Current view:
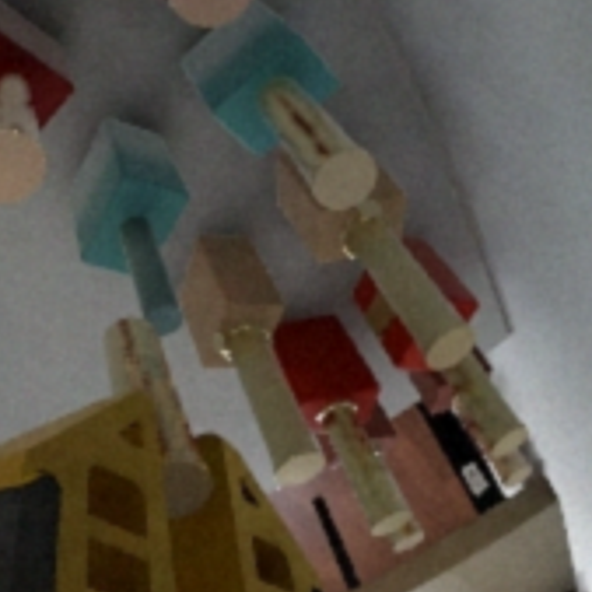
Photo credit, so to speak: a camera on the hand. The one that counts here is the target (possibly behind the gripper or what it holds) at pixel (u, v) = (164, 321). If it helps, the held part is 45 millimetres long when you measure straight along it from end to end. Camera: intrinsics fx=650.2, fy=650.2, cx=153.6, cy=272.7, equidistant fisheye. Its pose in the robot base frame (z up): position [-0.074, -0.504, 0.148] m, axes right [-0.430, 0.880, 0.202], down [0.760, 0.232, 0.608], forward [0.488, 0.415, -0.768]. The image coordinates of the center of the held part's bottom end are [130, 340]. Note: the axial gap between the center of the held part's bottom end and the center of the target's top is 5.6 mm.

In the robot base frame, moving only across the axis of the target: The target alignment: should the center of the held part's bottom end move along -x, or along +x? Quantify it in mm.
-x, 3.1 mm

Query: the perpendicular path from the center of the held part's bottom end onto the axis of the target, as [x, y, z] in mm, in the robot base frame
[-3.1, 8.5, 0.0]

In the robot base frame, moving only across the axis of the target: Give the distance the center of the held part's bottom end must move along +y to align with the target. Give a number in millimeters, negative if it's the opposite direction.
8.5

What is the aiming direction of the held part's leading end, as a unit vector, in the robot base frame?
[0.12, 0.08, -0.99]

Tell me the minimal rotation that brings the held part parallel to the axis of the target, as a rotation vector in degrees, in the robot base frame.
[-5, 7, 0]

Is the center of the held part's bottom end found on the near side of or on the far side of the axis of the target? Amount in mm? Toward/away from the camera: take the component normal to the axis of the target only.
near side, 2.6 mm

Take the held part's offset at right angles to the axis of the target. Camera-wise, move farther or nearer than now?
Farther

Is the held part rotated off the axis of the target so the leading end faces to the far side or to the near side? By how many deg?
far side, 8.3°

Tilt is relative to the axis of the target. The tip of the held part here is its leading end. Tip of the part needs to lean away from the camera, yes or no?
No

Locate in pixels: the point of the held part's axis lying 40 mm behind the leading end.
[165, 472]

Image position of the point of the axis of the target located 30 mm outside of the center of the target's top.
[196, 421]

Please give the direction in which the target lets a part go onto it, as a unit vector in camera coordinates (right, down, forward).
[-0.20, -0.61, 0.77]

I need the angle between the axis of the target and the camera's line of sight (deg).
44.1°

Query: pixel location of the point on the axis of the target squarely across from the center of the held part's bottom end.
[169, 337]

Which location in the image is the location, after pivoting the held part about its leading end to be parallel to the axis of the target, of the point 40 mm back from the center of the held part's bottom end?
[169, 491]

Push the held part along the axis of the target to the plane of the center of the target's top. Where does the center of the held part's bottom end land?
[126, 323]
